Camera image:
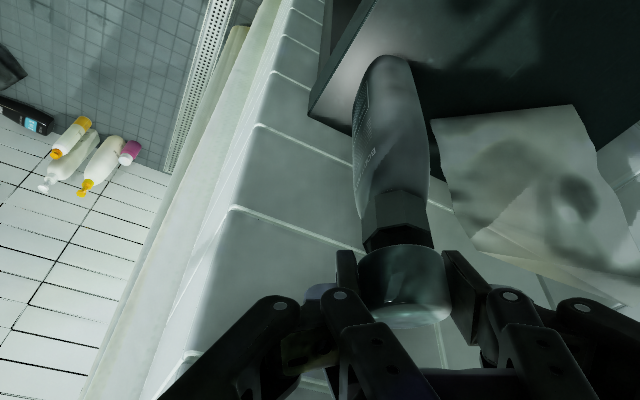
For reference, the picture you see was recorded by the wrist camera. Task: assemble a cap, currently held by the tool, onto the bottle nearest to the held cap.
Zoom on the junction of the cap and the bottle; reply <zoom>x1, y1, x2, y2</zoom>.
<zoom>290, 170, 470, 350</zoom>
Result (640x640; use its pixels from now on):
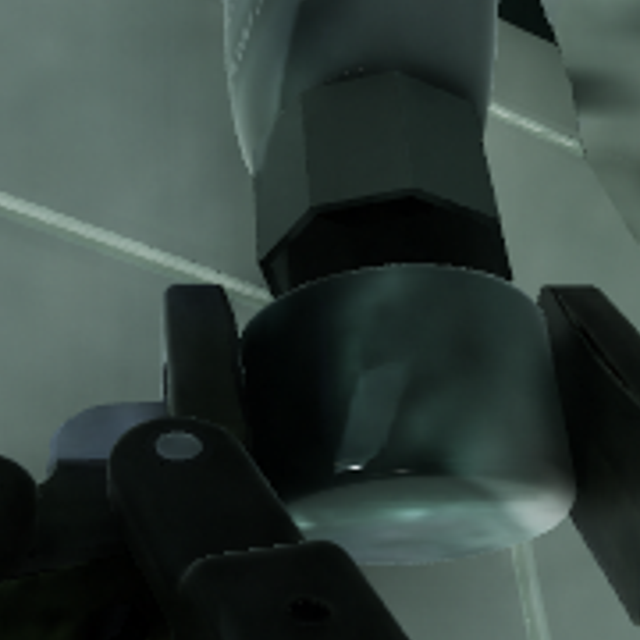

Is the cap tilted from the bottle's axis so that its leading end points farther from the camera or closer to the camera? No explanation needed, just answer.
closer

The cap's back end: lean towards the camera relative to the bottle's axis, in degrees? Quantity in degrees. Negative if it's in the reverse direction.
-12
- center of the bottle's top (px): (387, 272)
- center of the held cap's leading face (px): (386, 326)
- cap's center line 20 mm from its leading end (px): (408, 494)
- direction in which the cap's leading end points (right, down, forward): [0.00, -0.83, 0.55]
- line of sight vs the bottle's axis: 52 degrees
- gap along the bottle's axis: 8 mm
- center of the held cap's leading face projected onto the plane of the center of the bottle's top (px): (379, 273)
